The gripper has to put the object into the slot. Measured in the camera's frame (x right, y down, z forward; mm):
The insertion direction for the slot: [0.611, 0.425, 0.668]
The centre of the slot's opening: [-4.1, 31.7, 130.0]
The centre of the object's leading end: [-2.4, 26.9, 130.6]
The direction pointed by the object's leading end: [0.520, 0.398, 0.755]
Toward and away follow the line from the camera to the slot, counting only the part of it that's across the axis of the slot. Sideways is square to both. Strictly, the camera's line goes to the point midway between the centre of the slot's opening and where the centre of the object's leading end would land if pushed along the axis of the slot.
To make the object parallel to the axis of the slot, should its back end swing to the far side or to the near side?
far side
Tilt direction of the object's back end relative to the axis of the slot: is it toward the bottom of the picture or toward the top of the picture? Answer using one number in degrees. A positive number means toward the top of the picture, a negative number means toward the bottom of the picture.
0
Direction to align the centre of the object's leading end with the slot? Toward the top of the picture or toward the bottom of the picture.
down
